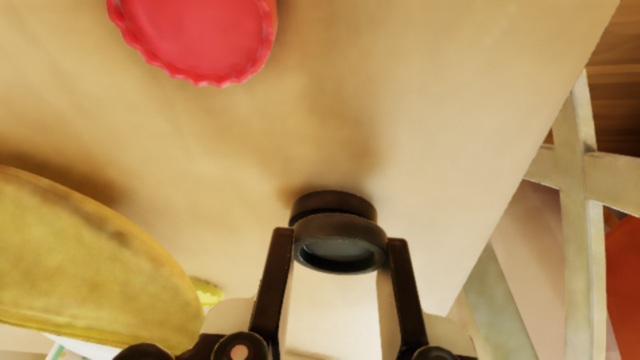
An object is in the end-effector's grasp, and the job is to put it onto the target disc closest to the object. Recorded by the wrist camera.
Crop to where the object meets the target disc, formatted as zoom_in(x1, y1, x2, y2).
zoom_in(260, 150, 440, 330)
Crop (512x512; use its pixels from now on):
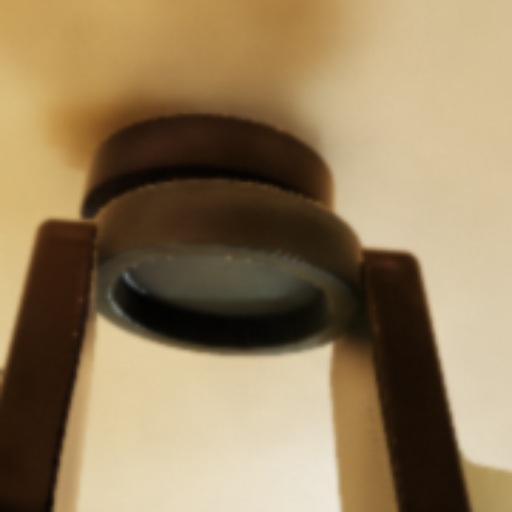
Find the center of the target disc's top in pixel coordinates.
[205, 232]
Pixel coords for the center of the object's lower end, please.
[225, 246]
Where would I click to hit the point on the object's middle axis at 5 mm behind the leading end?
[222, 286]
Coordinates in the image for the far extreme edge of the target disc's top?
[202, 287]
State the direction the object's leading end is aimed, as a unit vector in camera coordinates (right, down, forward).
[0.11, -0.82, 0.57]
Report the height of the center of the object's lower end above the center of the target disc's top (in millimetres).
4.8
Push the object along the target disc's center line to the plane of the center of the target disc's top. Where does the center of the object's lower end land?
[228, 209]
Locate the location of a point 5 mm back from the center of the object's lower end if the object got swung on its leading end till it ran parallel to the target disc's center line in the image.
[222, 285]
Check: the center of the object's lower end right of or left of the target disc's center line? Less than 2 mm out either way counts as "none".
Right
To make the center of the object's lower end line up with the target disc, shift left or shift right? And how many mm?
2.5 mm left
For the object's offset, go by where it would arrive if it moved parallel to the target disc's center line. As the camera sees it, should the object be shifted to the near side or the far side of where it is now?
the far side
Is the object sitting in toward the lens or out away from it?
in
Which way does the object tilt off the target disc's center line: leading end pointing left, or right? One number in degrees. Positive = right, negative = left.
1
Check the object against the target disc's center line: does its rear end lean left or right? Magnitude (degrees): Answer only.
1° left
